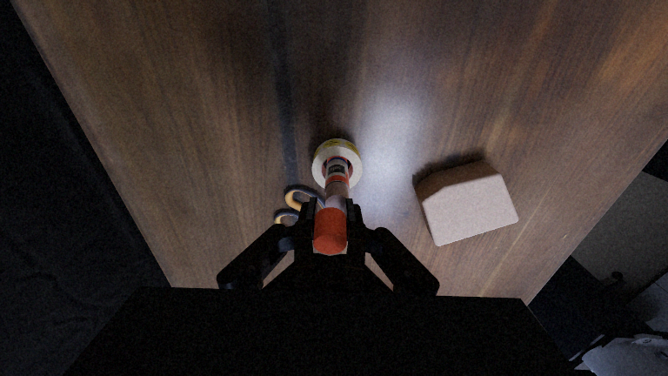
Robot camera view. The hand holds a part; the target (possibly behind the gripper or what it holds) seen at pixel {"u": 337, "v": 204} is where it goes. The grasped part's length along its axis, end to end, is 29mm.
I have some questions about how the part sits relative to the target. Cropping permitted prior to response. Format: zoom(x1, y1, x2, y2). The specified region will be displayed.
zoom(270, 170, 370, 270)
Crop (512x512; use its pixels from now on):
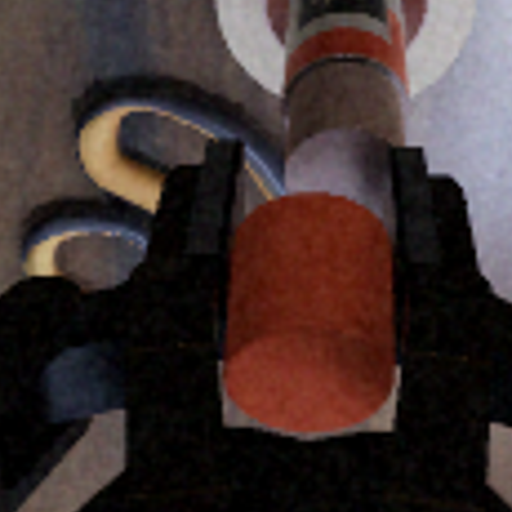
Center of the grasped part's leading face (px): (312, 248)
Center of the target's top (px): (345, 179)
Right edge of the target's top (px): (408, 180)
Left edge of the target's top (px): (283, 178)
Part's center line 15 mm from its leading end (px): (310, 315)
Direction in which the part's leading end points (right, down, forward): [0.01, -0.63, 0.78]
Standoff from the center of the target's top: 24.6 mm
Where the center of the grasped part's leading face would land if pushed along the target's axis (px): (315, 164)
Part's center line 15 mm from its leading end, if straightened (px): (310, 307)
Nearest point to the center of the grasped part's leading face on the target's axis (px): (346, 263)
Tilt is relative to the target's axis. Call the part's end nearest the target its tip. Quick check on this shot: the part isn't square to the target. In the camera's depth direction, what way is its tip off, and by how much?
Toward the camera, 7°
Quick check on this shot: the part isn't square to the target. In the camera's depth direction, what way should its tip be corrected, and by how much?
Away from the camera, 7°
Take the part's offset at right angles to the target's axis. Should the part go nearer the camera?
No
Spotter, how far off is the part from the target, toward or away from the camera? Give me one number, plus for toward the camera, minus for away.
+3.3 mm
